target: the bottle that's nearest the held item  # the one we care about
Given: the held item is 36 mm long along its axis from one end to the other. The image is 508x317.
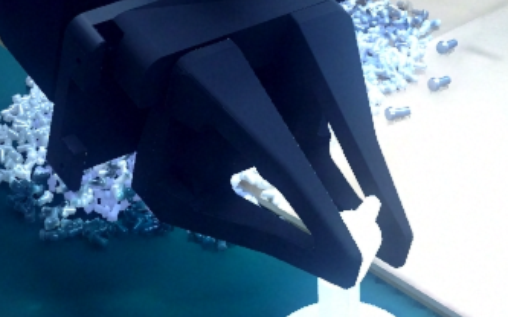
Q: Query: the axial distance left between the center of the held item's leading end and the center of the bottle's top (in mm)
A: 4

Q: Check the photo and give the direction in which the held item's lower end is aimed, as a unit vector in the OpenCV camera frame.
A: [-0.31, 0.56, 0.76]

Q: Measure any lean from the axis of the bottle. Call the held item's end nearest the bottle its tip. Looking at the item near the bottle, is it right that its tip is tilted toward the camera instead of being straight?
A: No

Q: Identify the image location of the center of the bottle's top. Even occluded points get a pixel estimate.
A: [338, 277]

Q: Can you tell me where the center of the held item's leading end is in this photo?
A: [338, 264]

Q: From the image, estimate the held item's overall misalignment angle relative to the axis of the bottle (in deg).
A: 31
